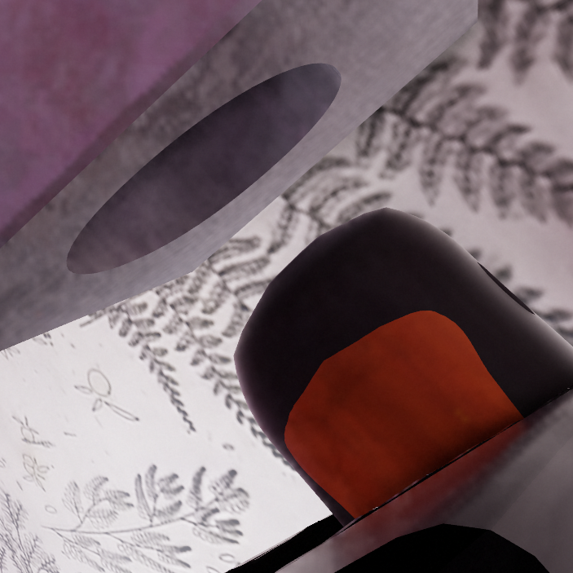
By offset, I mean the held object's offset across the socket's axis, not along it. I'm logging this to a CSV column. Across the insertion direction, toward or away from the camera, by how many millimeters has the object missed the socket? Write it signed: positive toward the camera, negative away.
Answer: -2
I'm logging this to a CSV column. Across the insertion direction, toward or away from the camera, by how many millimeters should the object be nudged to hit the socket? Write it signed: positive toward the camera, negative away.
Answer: 2
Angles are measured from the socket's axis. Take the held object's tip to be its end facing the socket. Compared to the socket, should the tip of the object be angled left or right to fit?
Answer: Right.
